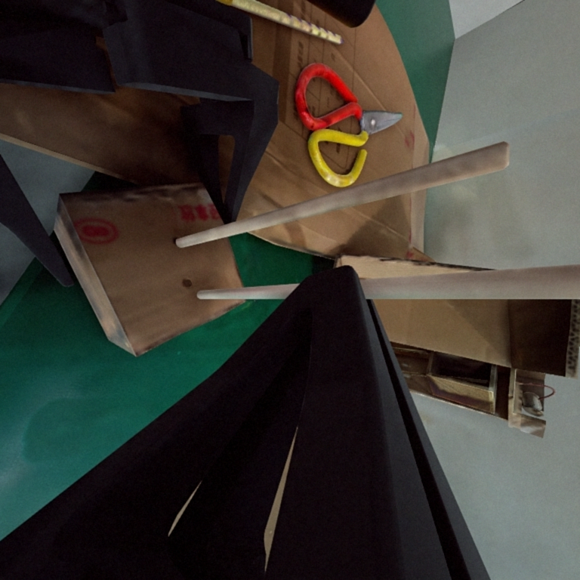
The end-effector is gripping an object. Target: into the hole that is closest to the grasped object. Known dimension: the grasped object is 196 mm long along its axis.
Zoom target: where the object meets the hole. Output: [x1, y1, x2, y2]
[160, 240, 260, 340]
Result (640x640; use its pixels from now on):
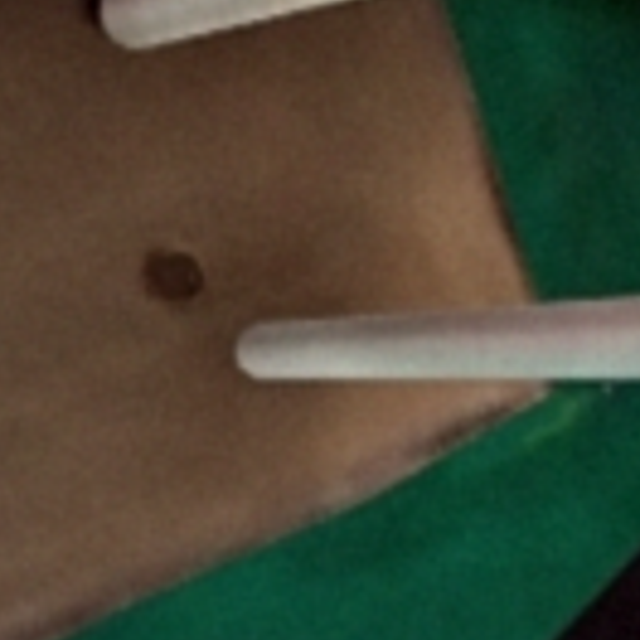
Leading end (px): (260, 350)
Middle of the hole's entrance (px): (177, 277)
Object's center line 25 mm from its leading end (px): (377, 346)
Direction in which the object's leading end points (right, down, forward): [-0.64, 0.03, 0.76]
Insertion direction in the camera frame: [-0.71, -0.02, 0.70]
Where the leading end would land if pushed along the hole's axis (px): (245, 349)
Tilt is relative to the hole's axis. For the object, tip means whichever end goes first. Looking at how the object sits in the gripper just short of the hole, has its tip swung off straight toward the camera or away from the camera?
Its tip has swung 5° away from the camera.
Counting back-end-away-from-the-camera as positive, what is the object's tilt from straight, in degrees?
-5 degrees
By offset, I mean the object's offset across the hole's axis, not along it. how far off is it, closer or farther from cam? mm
farther, 6 mm
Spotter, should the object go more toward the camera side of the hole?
Yes
